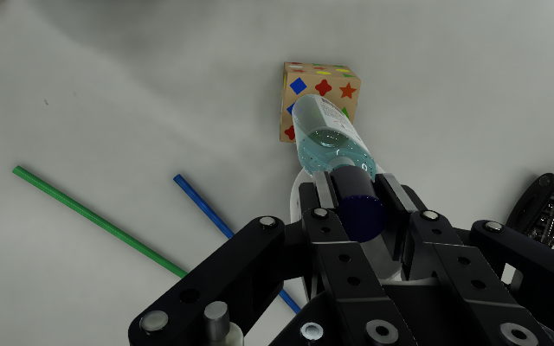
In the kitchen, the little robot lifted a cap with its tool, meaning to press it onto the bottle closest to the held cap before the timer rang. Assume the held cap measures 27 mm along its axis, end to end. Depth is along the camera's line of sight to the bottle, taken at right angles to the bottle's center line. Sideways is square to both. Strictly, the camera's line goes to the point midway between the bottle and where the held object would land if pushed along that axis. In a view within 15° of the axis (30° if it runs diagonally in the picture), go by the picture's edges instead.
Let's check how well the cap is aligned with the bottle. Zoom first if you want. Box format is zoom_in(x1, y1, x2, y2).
zoom_in(300, 130, 410, 240)
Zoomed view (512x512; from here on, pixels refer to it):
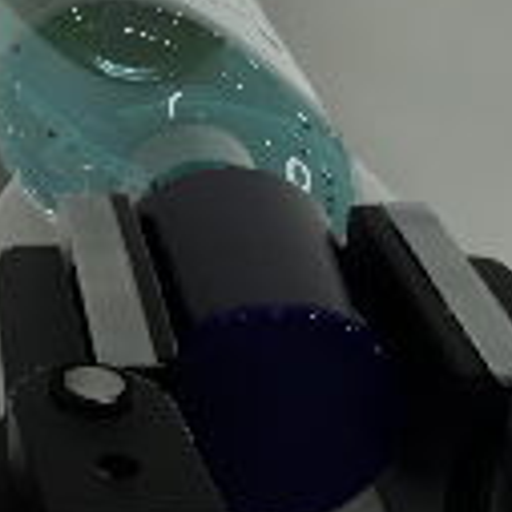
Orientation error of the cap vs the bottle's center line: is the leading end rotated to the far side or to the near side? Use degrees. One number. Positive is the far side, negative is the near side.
-4
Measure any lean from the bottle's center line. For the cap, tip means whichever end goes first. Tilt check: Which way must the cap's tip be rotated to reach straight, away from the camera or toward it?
The tip must be rotated 4° away from the camera.
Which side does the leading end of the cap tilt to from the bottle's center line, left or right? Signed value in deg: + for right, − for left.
2
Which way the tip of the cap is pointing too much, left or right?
It points too much to the right.
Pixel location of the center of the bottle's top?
[189, 187]
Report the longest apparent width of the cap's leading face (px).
240
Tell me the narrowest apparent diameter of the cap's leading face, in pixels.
198
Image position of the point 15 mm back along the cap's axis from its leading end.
[246, 352]
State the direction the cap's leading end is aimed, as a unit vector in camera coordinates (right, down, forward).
[0.00, -0.49, 0.87]
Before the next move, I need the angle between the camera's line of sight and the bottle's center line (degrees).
26
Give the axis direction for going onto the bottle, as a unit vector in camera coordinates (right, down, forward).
[-0.01, -0.42, 0.91]
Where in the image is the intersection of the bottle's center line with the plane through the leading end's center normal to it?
[224, 274]
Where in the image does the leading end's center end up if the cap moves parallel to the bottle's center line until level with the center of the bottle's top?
[184, 182]
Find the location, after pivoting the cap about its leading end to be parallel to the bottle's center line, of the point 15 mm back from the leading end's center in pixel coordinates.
[248, 341]
